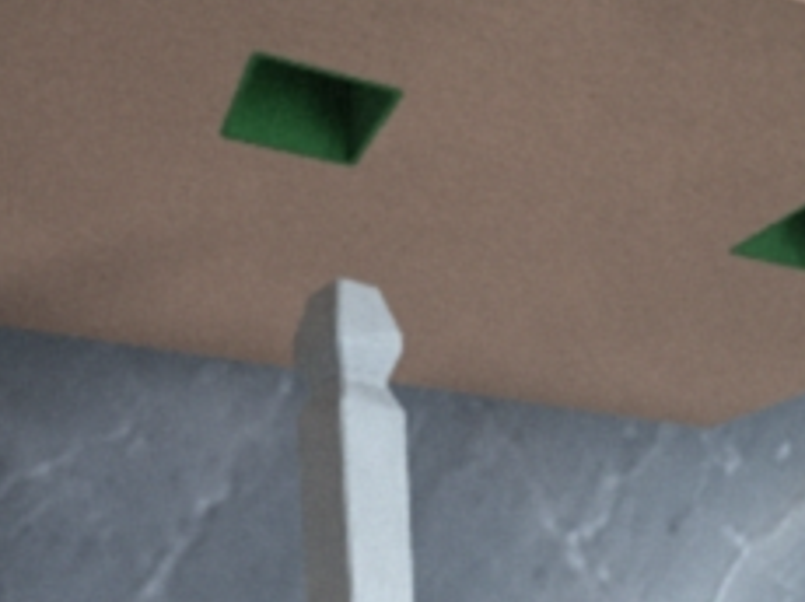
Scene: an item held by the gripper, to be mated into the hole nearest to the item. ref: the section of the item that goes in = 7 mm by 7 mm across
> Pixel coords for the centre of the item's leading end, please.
(343, 290)
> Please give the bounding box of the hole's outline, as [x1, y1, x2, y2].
[226, 56, 396, 162]
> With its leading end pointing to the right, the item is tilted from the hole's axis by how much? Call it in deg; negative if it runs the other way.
-4
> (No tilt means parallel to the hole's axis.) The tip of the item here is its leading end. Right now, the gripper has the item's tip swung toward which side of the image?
Left
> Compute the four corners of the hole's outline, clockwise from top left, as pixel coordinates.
(258, 56), (396, 93), (349, 162), (226, 134)
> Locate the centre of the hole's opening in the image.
(308, 114)
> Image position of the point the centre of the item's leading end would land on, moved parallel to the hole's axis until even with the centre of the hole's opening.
(345, 148)
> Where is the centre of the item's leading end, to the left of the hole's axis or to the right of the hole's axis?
Right
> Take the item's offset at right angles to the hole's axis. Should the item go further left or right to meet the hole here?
left
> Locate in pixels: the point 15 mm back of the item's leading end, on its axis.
(352, 468)
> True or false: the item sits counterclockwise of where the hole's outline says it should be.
False.
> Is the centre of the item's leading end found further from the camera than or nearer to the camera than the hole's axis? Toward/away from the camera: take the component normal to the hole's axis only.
Further
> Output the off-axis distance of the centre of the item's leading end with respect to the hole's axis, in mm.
6 mm
